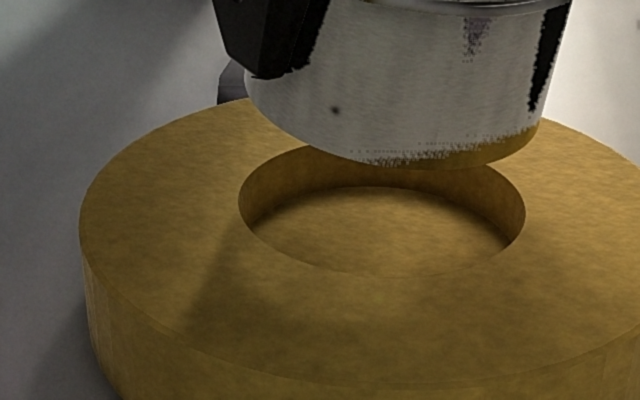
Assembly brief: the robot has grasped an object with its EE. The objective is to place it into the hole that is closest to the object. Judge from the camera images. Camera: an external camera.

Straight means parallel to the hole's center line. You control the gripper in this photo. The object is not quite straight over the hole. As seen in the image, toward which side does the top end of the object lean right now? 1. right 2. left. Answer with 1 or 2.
1
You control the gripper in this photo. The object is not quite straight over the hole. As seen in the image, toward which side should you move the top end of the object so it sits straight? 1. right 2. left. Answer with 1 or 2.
2
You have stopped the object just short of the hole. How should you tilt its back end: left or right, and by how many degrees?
Left, 6°
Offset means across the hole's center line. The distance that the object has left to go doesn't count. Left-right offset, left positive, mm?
-1.1 mm
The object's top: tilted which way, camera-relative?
Toward the camera.
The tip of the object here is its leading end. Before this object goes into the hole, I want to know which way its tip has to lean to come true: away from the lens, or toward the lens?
Toward the lens
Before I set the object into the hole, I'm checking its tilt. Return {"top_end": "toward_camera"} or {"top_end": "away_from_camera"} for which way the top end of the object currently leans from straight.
{"top_end": "toward_camera"}
